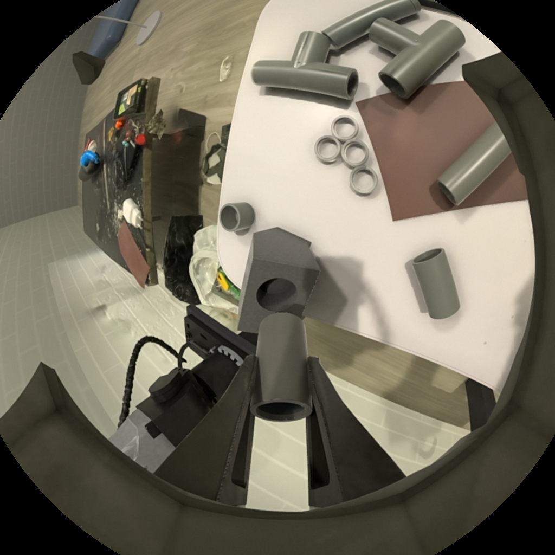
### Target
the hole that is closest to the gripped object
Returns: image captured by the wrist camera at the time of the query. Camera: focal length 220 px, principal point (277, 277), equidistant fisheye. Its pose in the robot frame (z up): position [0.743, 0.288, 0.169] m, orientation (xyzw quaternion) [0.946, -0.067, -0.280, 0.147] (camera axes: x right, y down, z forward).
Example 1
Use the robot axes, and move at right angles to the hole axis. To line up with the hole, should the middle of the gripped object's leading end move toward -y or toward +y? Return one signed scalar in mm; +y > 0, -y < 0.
1.7
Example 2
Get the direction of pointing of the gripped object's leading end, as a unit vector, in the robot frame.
[-0.42, 0.30, -0.86]
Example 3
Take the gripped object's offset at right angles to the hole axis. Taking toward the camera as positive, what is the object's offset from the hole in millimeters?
-1.8 mm
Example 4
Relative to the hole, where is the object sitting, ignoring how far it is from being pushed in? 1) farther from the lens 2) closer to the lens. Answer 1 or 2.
1
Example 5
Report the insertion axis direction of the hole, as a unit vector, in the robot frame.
[-0.52, 0.32, -0.79]
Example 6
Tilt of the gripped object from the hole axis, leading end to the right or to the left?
right
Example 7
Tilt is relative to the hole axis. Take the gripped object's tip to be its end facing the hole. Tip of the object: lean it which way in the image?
Left
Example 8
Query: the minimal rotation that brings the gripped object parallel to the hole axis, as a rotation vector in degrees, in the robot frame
[2, 6, 1]
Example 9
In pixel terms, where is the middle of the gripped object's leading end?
(282, 328)
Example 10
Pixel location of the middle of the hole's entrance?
(277, 295)
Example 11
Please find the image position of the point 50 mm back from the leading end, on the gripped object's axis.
(281, 411)
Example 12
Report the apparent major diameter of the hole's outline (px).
42 px
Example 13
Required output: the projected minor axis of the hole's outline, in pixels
33 px
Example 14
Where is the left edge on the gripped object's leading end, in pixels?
(259, 330)
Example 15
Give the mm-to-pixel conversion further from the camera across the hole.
1.2
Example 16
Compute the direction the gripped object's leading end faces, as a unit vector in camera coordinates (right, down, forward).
[0.02, -0.54, 0.84]
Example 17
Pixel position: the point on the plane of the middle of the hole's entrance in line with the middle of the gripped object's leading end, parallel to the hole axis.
(277, 297)
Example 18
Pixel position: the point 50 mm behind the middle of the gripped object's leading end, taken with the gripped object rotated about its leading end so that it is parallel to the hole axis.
(295, 411)
